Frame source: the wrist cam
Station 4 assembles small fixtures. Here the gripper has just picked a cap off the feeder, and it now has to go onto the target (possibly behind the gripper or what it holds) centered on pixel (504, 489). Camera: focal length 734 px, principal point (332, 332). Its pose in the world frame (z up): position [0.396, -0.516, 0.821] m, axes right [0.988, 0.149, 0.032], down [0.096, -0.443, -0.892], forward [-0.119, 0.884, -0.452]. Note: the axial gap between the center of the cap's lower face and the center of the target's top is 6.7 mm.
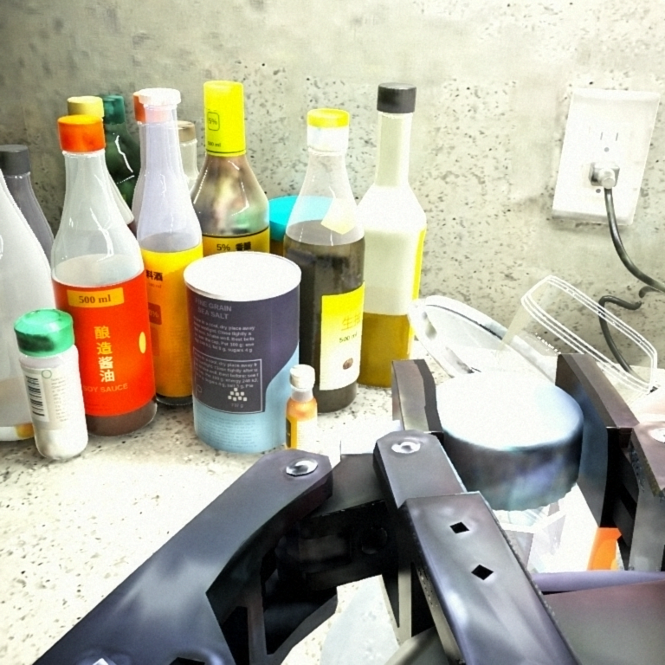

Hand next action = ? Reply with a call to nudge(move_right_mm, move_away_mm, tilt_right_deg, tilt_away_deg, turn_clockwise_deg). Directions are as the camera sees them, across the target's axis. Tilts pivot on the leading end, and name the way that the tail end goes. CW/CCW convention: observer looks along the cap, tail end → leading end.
nudge(2.2, 0.5, 4, -1, 0)

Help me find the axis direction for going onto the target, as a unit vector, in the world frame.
[0.00, 0.00, -1.00]

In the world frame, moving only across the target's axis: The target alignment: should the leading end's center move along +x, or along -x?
+x

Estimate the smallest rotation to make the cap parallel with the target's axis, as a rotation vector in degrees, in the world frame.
[2, 4, 0]

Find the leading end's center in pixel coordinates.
(498, 464)

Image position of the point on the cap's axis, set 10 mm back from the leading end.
(501, 424)

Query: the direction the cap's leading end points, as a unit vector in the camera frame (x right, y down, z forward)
[0.04, 0.91, 0.42]

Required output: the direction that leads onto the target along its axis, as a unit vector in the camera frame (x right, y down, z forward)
[-0.03, 0.89, 0.45]

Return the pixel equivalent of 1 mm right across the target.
4.8

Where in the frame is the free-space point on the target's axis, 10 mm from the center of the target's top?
(511, 452)

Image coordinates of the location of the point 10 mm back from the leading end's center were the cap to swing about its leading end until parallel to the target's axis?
(505, 425)

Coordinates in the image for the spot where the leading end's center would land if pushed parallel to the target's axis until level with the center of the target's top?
(494, 489)

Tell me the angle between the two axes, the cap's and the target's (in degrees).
4
